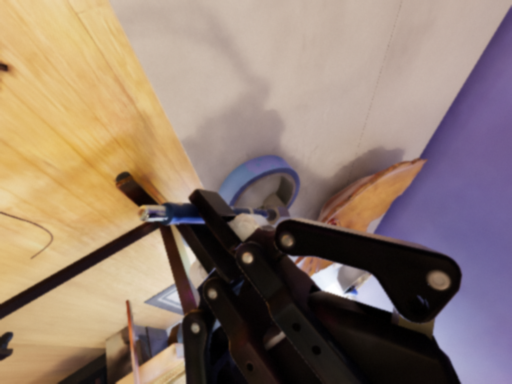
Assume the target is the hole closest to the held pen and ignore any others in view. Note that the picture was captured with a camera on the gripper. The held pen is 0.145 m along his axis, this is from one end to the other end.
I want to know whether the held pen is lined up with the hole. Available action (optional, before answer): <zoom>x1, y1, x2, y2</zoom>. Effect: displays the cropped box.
<zoom>210, 180, 310, 280</zoom>
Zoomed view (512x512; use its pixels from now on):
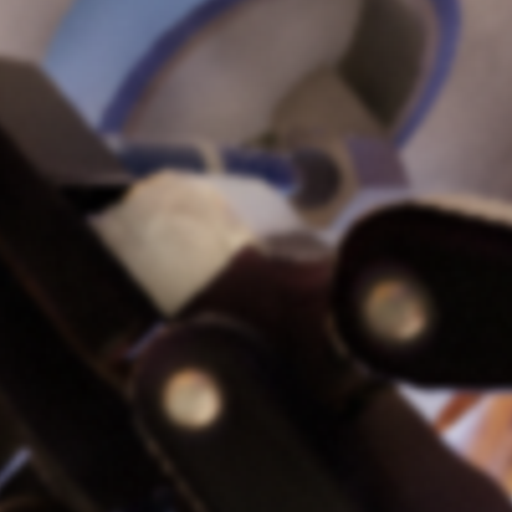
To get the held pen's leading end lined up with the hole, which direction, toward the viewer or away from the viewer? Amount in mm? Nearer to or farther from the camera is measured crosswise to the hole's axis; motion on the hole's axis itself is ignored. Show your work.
Leading end at (298, 177), hole at (308, 178)
Gap along the axis ≈ 1.5 mm
Pushed straight in, it lands at (300, 177)
Its miss has a component of 8.0 px away from the viewer
Scale that way ≈ 4.71 px/mm
Offset = 8.0 / 4.71 = 1.7 mm
Answer: 1.7 mm toward
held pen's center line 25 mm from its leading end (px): (251, 177)
